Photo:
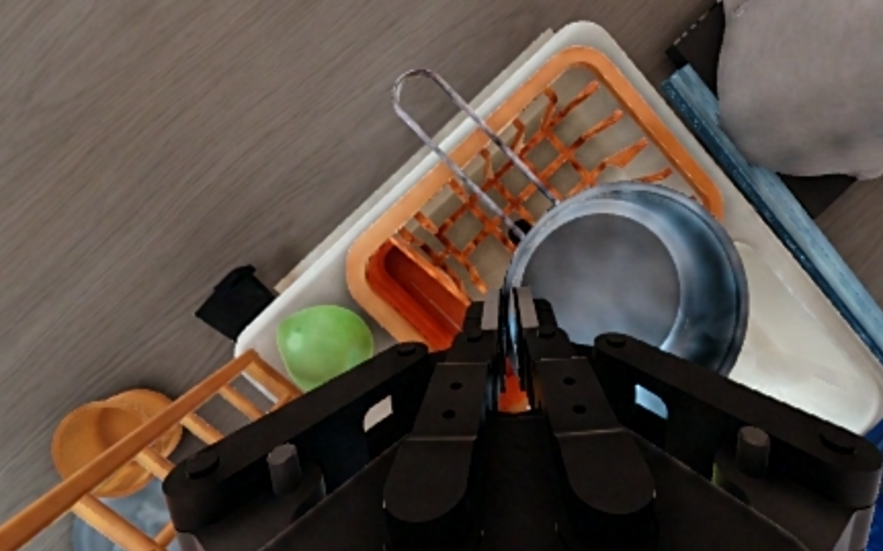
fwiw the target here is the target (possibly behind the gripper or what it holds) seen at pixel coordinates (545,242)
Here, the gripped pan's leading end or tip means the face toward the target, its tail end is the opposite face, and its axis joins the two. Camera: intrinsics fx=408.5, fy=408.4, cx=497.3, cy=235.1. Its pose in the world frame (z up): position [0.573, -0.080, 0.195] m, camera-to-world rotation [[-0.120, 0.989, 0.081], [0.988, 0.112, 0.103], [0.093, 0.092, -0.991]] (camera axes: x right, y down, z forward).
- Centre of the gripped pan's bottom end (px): (601, 296)
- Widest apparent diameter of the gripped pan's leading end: 190 px
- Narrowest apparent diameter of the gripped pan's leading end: 181 px
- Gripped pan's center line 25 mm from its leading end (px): (624, 308)
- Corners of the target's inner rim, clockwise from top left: (351, 271), (583, 49), (725, 216), (509, 423)
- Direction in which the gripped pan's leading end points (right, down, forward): [-0.10, -0.05, 0.99]

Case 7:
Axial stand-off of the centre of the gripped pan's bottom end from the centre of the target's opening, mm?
Unclear when looking along the axis: about 0 to 20 mm. A look from the side would help.
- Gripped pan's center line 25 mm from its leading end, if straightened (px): (623, 311)
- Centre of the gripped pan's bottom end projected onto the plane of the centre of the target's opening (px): (594, 291)

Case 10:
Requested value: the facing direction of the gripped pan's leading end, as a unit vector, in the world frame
[0.04, -0.01, -1.00]

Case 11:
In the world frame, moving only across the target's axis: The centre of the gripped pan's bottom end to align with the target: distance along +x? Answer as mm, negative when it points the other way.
-20

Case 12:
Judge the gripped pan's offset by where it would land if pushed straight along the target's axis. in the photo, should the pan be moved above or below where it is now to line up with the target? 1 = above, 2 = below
1

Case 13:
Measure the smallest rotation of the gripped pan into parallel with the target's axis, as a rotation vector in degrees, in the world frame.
[0, 3, 0]

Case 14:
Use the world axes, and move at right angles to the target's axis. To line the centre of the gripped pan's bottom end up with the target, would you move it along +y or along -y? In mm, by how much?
-y, 27 mm
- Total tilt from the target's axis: 3°
